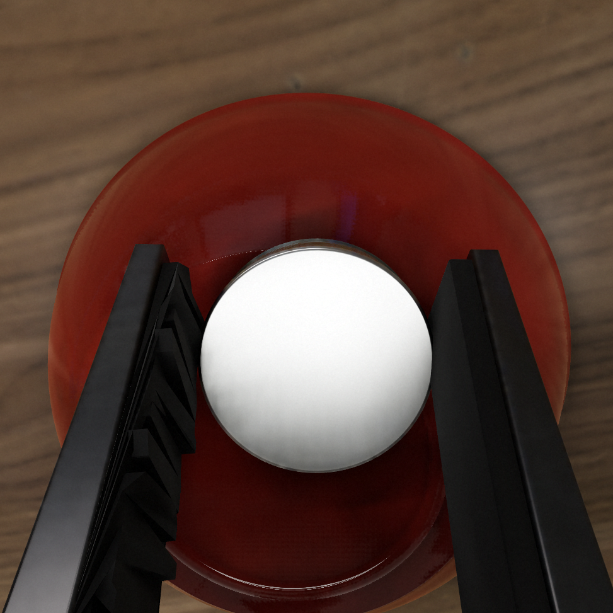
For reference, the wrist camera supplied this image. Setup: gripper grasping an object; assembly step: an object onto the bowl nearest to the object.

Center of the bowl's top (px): (284, 462)
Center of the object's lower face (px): (316, 344)
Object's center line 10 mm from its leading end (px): (316, 361)
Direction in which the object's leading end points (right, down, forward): [-0.01, -0.23, 0.97]
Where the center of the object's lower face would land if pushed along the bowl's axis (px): (317, 337)
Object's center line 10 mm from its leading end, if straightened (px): (312, 363)
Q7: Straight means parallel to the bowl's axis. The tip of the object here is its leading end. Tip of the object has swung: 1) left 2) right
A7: 1
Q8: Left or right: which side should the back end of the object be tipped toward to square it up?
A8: Left
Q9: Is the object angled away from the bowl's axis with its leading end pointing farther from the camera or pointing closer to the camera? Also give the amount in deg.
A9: 2 degrees farther
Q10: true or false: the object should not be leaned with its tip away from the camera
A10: true
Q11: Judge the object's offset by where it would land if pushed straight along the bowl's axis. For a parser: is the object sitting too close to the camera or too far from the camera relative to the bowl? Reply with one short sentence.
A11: It is too close to the camera.
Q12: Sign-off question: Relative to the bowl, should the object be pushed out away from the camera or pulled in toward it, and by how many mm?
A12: Out away from the camera, 28 mm
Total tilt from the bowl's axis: 4 degrees
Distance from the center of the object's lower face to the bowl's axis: 28 mm
